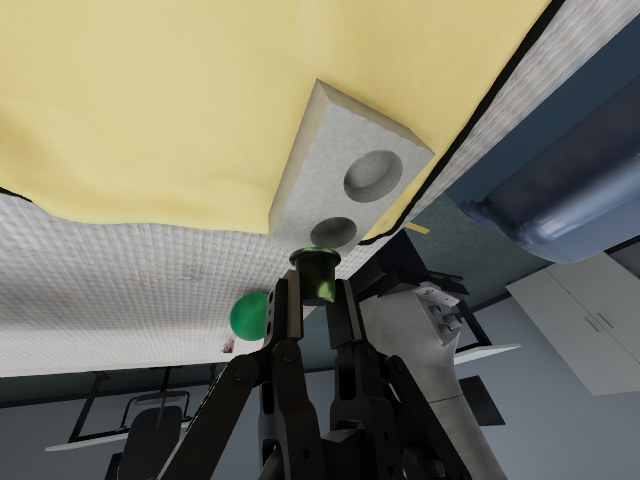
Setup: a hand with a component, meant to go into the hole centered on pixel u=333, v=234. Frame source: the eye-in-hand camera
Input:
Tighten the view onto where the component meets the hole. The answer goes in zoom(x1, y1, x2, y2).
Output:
zoom(230, 190, 390, 350)
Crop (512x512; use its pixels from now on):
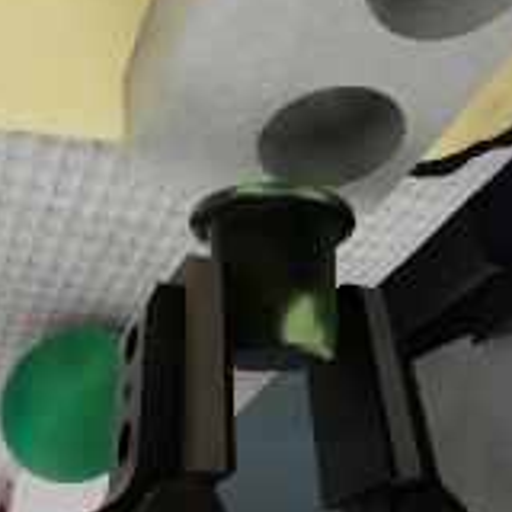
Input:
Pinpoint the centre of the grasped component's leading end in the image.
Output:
[272, 220]
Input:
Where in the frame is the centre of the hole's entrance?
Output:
[331, 141]
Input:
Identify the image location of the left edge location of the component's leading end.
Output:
[192, 226]
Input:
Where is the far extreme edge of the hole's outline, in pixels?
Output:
[339, 185]
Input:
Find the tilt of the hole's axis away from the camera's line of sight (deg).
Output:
50°
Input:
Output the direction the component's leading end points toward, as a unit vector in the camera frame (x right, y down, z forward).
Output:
[-0.02, -0.86, 0.51]
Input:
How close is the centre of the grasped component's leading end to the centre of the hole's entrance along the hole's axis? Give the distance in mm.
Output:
24.3 mm
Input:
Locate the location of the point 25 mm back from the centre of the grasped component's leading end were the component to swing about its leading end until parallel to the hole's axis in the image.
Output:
[292, 331]
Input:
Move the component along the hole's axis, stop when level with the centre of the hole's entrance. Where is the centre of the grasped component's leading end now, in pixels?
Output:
[257, 134]
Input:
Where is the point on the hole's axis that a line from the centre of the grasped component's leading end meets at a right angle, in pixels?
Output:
[354, 224]
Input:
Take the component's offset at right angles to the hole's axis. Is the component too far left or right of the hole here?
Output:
left
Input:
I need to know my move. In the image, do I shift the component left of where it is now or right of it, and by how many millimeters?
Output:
Right of it, 16.8 mm
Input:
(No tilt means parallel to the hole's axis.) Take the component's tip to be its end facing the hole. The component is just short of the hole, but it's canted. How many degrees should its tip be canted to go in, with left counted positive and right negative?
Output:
+10°
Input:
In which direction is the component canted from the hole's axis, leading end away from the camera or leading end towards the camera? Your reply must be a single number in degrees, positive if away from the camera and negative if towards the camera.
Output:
-8
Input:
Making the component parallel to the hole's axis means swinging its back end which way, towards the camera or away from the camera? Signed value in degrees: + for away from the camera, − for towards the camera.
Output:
-8
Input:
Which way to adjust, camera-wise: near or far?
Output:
Far.
